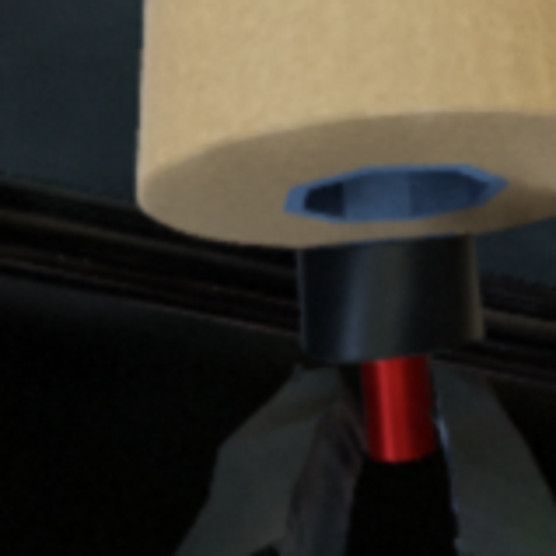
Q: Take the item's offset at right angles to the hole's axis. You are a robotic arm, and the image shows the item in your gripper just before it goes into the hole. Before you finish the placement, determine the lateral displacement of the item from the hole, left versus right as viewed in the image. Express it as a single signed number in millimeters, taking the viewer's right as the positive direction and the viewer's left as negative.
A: -2.3 mm

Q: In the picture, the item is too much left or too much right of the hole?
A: Too much left

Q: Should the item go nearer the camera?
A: No

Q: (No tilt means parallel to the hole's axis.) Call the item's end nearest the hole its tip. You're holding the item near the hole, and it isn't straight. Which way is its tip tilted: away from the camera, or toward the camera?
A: toward

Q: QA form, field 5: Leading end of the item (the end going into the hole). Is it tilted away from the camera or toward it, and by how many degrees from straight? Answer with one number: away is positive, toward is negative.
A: -12°

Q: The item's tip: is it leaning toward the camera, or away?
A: toward
